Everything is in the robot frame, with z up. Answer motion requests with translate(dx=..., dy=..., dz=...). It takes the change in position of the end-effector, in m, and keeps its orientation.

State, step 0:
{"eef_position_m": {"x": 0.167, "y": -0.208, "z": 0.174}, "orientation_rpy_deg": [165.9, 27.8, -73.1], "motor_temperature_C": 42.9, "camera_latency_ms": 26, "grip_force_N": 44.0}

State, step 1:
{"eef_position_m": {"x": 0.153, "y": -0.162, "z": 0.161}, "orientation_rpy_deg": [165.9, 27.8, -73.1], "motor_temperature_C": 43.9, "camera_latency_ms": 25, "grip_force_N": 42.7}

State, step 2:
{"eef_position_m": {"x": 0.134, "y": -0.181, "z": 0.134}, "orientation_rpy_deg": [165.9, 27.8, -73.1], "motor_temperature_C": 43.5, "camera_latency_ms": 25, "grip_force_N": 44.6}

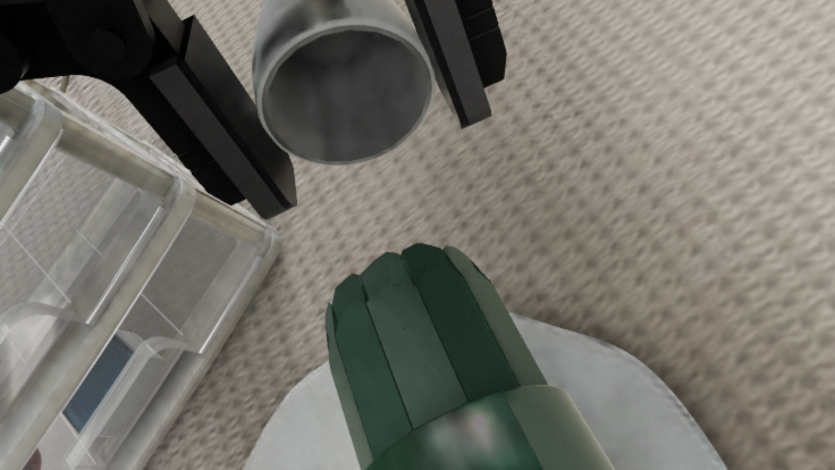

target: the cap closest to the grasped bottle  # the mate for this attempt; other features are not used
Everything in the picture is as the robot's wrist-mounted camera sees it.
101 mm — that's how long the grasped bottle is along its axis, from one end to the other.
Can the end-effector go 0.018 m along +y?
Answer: translate(dx=0.000, dy=0.018, dz=0.000)
